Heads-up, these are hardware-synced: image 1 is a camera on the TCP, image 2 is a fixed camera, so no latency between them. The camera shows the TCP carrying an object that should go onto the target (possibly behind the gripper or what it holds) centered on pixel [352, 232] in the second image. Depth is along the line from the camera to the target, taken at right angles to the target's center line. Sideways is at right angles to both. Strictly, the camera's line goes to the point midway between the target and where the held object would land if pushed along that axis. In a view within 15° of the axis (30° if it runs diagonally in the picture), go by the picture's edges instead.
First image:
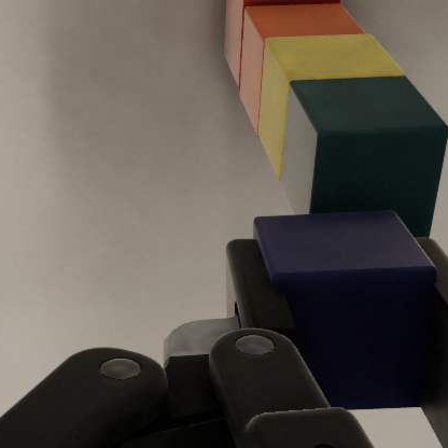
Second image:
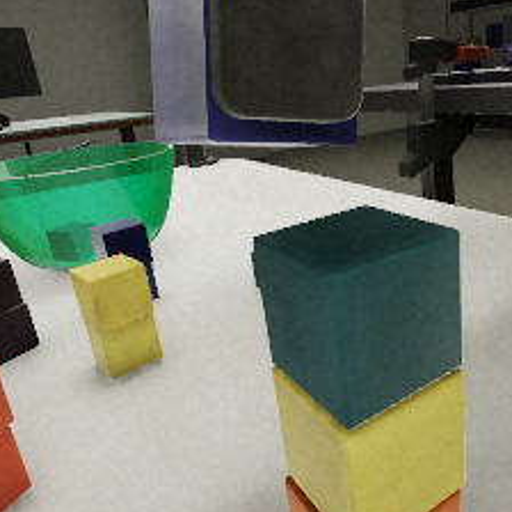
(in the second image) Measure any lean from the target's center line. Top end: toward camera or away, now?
away
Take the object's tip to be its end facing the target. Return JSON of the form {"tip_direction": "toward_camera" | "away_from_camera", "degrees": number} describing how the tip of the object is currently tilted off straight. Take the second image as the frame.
{"tip_direction": "toward_camera", "degrees": 8.8}
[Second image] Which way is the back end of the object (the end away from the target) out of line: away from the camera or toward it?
Away from the camera
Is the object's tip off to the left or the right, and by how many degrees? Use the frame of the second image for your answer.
The left, 6.6°
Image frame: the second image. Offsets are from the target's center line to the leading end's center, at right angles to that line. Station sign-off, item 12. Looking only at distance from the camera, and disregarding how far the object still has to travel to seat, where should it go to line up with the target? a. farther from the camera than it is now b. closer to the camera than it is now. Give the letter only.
b
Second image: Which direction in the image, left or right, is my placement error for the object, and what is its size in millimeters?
Left, 14.7 mm
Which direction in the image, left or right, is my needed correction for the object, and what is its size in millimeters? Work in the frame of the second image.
Right, 14.7 mm
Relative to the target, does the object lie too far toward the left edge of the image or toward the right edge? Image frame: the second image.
It lies too far toward the left edge.
